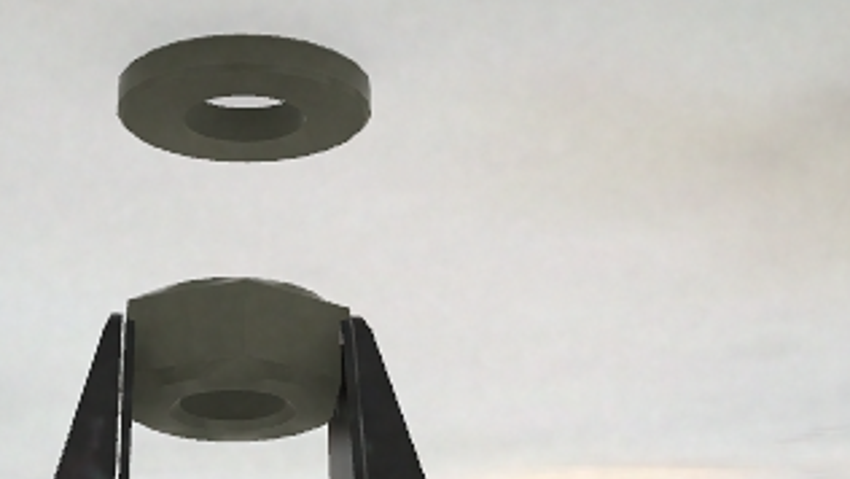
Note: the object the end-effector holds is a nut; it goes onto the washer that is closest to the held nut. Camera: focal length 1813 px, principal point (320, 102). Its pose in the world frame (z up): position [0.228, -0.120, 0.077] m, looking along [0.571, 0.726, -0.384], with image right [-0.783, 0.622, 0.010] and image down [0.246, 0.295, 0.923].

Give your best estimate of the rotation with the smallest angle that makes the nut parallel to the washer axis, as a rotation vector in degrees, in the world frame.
[-4, 3, 0]

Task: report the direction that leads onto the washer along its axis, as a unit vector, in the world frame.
[0.00, 0.00, -1.00]

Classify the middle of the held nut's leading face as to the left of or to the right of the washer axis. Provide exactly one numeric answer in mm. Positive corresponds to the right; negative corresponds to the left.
-1

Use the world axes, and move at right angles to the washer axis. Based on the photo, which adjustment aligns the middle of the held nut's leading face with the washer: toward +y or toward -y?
+y

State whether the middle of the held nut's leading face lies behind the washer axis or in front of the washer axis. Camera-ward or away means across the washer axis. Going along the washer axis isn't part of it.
In front

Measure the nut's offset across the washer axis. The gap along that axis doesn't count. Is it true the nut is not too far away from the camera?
Yes

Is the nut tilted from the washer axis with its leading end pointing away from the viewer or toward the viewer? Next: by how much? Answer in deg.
5° away
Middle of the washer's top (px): (244, 119)
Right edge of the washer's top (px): (371, 120)
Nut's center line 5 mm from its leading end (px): (233, 388)
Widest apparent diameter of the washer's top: 255 px
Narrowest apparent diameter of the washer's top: 94 px
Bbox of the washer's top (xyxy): [116, 69, 371, 163]
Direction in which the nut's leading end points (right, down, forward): [-0.01, -0.88, 0.47]
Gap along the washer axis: 14 mm
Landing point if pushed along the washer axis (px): (235, 110)
